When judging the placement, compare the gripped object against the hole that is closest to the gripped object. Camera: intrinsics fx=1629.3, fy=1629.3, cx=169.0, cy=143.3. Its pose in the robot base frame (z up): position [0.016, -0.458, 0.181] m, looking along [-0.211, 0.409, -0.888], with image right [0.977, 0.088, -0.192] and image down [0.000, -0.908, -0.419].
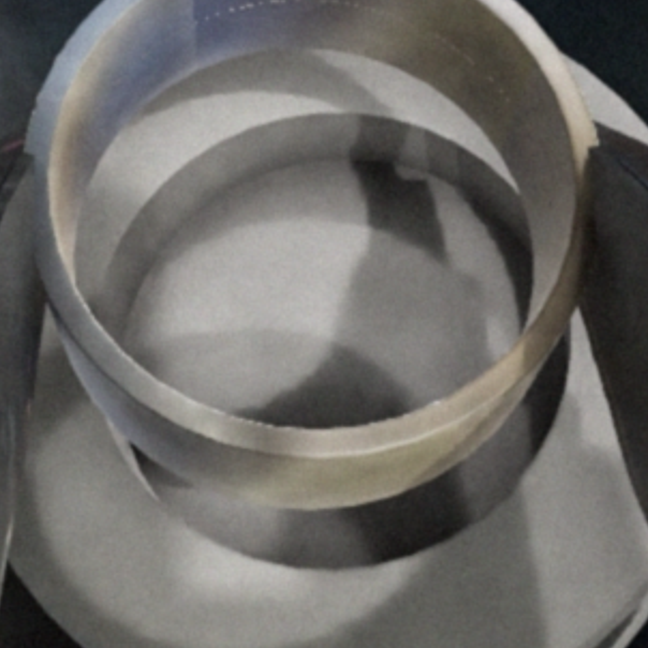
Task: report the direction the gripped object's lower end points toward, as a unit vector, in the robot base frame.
[-0.15, 0.02, -0.99]
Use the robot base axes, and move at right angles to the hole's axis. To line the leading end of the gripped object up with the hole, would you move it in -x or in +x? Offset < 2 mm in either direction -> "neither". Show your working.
Move right ≈ 0.0 mm, along [0.94, 0.35, 0.00]
Move away from the camera ≈ -0.5 mm, along [-0.35, 0.94, 0.00]
x: 0.0 × 0.94 + -0.5 × -0.35 = 0.2 mm
Answer: neither
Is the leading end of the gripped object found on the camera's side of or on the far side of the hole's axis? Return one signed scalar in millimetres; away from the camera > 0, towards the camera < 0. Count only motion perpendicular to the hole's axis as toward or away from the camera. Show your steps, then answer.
Lower end at [301, 254], hole at [325, 327]
Gap along the axis ≈ 18.3 mm
Pushed straight in, it lands at [324, 322]
Its miss has a component of 4.5 px away from the camera
Scale that way ≈ 9.87 px/mm
Offset = 4.5 / 9.87 = 0.5 mm
Answer: +0.5
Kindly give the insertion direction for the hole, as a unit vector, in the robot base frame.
[0.00, 0.00, -1.00]
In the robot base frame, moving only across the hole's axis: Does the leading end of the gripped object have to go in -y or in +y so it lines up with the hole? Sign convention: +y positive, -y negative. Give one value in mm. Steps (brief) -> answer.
Move right ≈ 0.0 mm, along [0.94, 0.35, 0.00]
Move away from the camera ≈ -0.5 mm, along [-0.35, 0.94, 0.00]
y: 0.0 × 0.35 + -0.5 × 0.94 = -0.5 mm
Answer: -0.5
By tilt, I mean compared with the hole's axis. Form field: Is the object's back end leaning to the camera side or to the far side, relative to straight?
The back end leans 4° to the camera side.
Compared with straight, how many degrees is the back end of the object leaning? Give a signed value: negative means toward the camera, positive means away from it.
-4°
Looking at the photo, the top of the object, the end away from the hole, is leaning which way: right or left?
right
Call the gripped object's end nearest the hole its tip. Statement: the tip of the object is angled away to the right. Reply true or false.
false
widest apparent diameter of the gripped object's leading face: 509 px
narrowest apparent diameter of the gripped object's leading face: 478 px
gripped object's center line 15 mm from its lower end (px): [307, 191]
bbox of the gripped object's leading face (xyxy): [48, 28, 558, 510]
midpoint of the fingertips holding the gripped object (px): [300, 149]
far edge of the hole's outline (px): [258, 125]
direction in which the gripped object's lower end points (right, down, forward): [0.04, 0.39, 0.92]
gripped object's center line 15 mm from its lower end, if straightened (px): [278, 186]
